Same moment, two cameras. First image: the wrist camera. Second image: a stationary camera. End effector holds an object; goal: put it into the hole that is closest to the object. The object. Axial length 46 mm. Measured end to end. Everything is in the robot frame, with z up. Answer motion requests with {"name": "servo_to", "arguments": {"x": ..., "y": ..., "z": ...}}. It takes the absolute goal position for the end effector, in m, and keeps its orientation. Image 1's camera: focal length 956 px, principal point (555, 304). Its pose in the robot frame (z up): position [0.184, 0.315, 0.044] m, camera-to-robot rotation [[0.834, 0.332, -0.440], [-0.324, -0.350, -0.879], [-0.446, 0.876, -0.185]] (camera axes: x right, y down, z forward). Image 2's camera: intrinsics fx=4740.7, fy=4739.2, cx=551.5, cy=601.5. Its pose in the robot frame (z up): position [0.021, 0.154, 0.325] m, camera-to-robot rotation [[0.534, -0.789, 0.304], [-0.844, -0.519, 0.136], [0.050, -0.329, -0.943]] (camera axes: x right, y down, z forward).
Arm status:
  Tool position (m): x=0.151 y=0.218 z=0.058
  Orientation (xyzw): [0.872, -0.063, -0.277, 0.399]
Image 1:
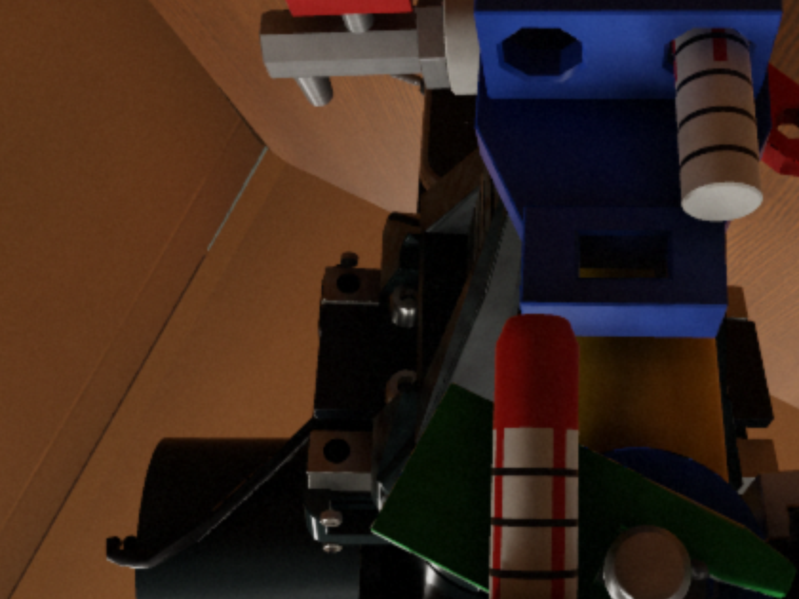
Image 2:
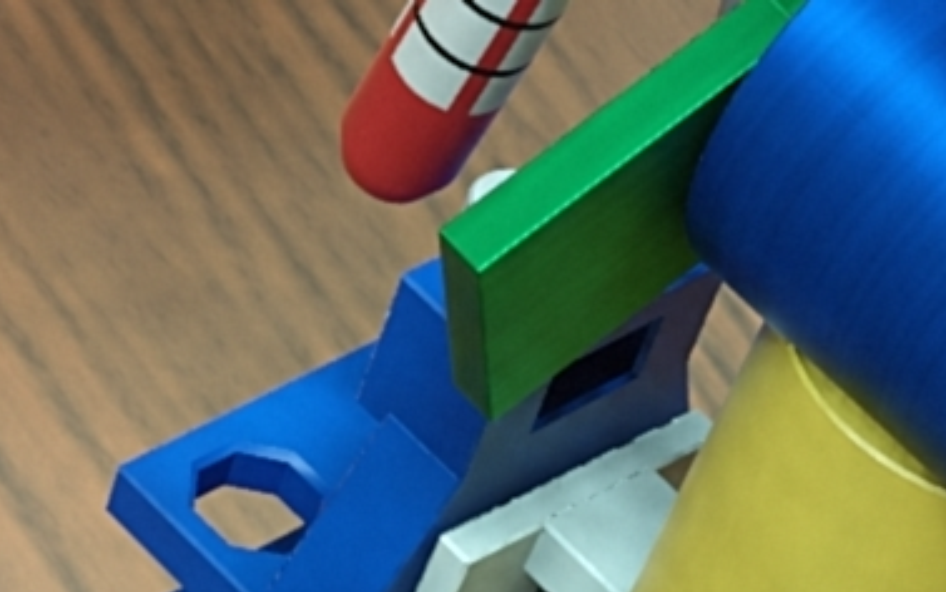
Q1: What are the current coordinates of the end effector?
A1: x=0.151 y=0.218 z=0.058
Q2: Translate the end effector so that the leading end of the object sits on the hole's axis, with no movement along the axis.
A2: {"name": "servo_to", "arguments": {"x": 0.151, "y": 0.218, "z": 0.058}}
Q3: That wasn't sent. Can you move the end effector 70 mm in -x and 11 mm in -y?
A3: {"name": "servo_to", "arguments": {"x": 0.081, "y": 0.207, "z": 0.058}}
